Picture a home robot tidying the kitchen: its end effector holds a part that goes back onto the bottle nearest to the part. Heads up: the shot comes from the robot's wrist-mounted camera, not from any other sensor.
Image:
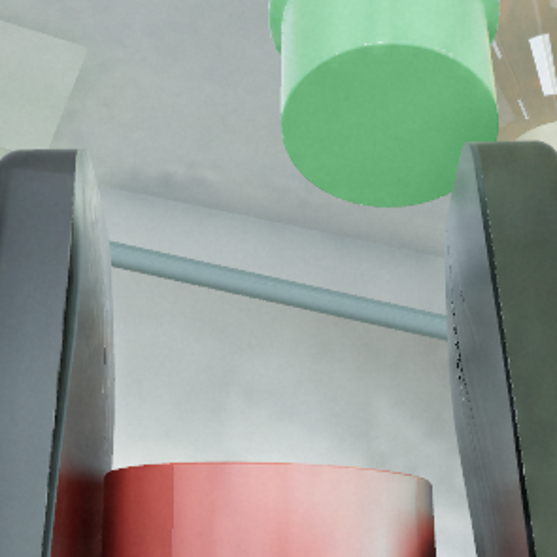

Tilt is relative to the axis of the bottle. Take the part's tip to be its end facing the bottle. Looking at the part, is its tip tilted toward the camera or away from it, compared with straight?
toward
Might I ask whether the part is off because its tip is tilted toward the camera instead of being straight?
Yes
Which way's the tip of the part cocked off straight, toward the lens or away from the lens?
Toward
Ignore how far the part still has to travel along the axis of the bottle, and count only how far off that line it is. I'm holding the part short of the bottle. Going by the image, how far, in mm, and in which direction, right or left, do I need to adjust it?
11 mm, right
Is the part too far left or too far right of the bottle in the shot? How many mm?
Left, 11 mm
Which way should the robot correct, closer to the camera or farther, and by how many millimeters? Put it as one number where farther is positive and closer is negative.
-2 mm
